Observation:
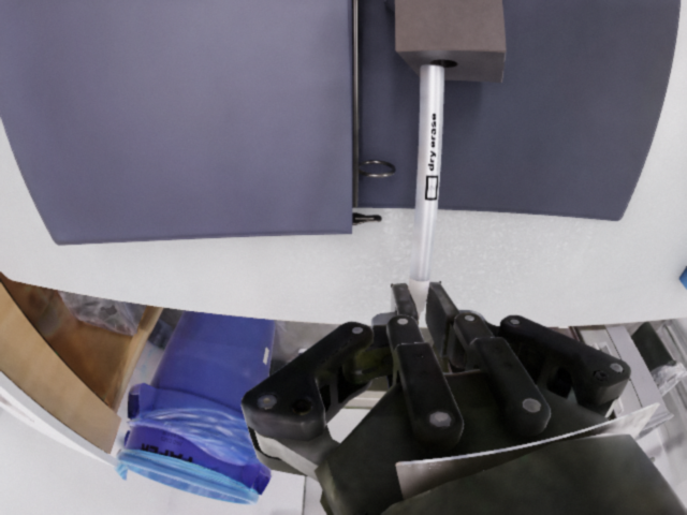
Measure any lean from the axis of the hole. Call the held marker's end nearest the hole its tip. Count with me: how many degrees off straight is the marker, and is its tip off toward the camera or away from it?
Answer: 7 degrees, toward the camera.
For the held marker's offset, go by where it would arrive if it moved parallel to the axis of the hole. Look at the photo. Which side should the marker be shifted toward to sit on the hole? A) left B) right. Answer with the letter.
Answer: B
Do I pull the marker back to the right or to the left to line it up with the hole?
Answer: right
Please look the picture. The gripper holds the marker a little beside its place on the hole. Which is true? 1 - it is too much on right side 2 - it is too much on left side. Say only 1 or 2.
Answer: 2
